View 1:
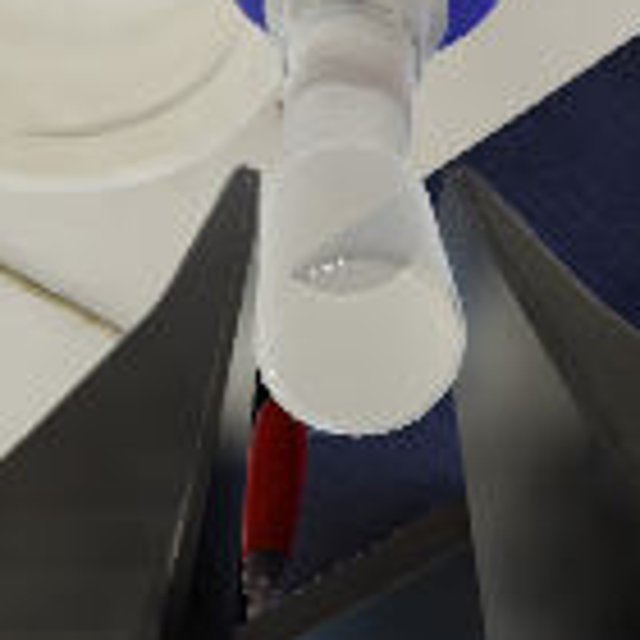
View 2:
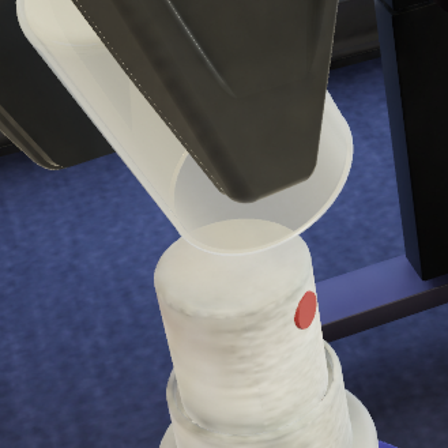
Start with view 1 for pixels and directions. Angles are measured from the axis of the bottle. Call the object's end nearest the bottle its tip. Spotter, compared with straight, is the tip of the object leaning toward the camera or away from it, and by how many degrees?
Away from the camera, 22°
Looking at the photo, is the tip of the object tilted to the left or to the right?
To the left.
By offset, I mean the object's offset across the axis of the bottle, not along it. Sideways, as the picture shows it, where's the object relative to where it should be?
Too far right
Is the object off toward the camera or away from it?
away
